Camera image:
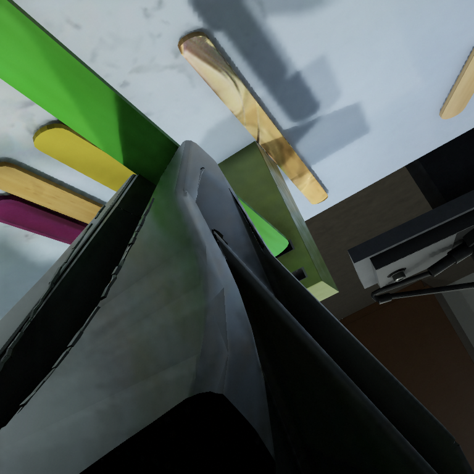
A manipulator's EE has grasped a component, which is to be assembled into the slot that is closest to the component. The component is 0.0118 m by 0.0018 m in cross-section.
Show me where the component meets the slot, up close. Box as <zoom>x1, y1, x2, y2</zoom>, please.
<zoom>230, 210, 330, 310</zoom>
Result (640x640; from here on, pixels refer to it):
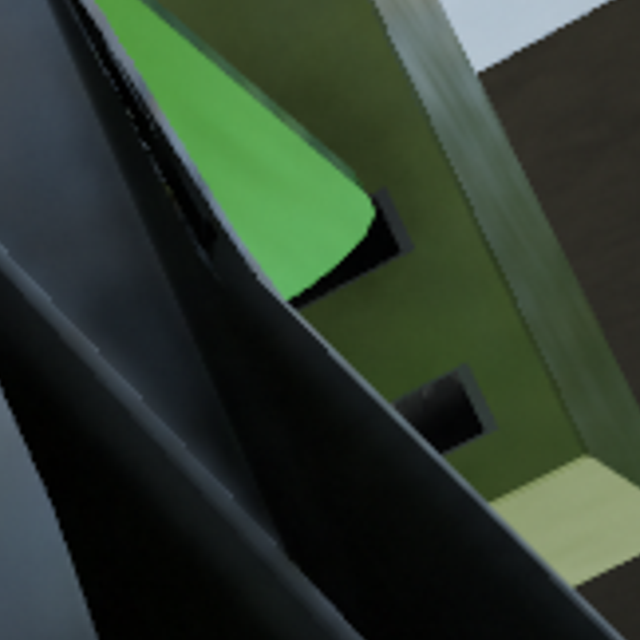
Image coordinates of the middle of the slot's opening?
(280,282)
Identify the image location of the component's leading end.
(300,273)
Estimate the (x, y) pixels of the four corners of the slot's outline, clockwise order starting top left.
(163,311), (375,195), (401,252), (187,368)
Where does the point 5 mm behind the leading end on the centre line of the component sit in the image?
(264,245)
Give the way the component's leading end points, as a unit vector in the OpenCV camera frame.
[0.44, 0.32, 0.84]
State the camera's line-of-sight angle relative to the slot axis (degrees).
25 deg
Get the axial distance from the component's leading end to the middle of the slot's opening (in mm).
4.5 mm
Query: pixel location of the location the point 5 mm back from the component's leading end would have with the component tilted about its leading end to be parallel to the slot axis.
(266,252)
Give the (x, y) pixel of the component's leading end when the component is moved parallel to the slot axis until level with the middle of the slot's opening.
(329,292)
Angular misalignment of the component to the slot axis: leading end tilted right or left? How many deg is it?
right, 1 deg
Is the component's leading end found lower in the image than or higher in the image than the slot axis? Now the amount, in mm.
lower, 0.9 mm
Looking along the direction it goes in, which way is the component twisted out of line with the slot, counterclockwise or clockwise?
It's twisted 7° counterclockwise out of line.
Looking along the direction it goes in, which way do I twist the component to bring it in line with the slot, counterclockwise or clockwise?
Twist it 7° clockwise.
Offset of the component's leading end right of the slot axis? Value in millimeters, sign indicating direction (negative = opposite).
+2.8
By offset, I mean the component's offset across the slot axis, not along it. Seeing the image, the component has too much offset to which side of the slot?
The right
